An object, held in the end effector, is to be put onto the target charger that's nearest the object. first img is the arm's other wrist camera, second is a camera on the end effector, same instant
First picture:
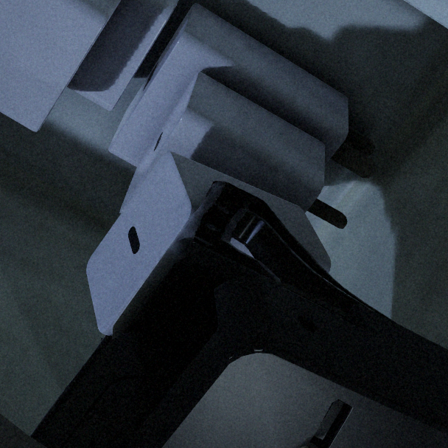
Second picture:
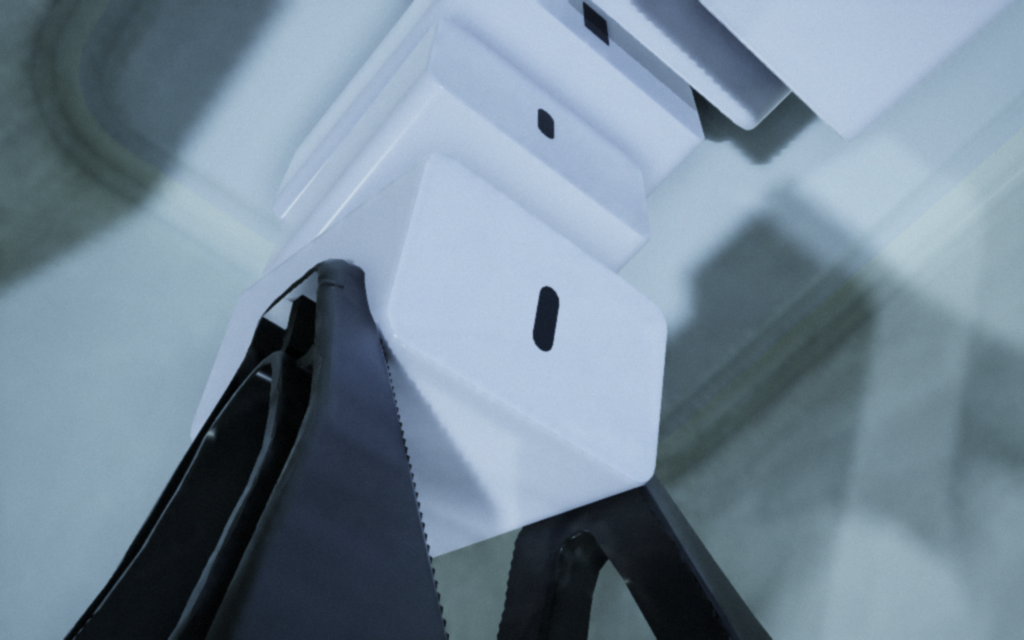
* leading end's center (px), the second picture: [450, 295]
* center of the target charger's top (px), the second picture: [450, 268]
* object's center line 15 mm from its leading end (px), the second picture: [427, 392]
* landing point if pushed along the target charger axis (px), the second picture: [457, 241]
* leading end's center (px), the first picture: [194, 232]
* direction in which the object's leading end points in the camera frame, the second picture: [0.15, -0.81, 0.57]
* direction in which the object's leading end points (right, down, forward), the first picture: [-0.32, -0.56, 0.76]
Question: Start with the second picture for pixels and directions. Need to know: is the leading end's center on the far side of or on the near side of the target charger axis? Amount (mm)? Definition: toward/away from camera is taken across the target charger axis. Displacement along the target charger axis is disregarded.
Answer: 4.5 mm to the near side
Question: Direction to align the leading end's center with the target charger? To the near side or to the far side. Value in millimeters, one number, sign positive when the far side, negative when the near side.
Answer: +4.5
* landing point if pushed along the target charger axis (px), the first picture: [202, 201]
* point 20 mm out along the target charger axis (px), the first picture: [209, 248]
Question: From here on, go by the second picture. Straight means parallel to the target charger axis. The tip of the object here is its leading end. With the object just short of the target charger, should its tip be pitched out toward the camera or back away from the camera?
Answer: Back away from the camera
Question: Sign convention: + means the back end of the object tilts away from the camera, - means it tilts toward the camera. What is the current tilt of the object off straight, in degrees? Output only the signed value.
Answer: +22.0
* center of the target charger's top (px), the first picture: [218, 204]
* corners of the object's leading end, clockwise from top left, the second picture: [246, 283], [436, 140], [668, 307], [459, 407]
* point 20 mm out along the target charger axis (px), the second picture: [439, 348]
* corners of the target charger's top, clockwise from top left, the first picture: [183, 112], [324, 192], [250, 285], [117, 215]
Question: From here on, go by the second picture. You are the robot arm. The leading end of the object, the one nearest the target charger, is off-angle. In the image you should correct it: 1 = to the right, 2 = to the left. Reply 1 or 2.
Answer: 2
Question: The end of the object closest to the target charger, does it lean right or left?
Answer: It leans right.
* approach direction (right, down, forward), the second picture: [0.03, -0.55, 0.84]
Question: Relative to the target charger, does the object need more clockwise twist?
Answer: No.
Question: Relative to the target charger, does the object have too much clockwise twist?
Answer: Yes.
